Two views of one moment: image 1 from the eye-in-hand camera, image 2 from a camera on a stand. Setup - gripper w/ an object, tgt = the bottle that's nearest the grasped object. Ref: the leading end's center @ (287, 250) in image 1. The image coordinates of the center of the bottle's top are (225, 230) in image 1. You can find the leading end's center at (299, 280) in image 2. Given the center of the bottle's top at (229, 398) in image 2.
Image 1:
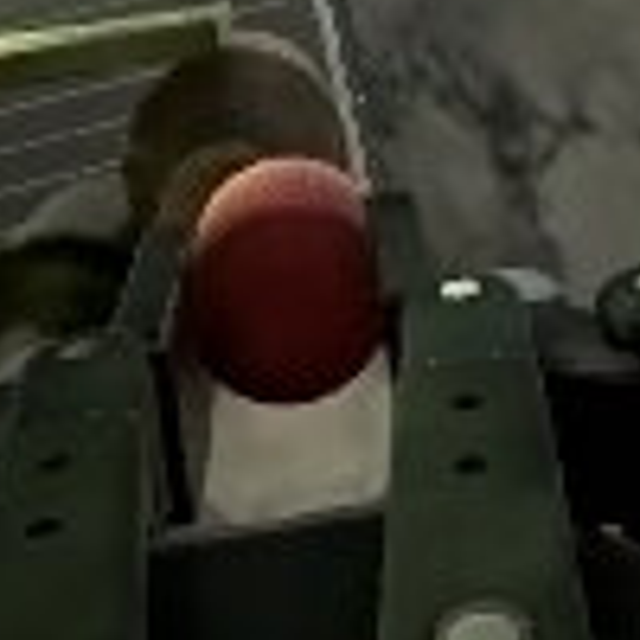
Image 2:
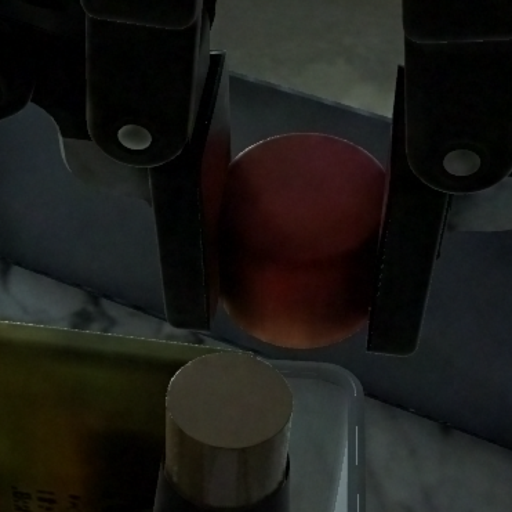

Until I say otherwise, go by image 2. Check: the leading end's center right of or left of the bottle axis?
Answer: Right

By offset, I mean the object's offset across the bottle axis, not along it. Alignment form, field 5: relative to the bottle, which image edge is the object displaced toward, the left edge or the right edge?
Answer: Right edge

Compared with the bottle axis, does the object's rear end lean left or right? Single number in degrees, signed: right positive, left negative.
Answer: -1

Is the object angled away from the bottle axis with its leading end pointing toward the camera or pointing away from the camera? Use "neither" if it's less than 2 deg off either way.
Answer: Away

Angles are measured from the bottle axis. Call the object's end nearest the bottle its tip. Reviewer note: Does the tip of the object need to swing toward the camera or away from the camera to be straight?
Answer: The tip needs to swing 9° toward the camera.
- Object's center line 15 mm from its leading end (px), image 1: (290, 294)
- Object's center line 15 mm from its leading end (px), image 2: (305, 216)
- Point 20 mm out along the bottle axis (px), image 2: (233, 315)
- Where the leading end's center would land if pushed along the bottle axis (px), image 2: (287, 400)
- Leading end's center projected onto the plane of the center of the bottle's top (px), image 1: (286, 212)
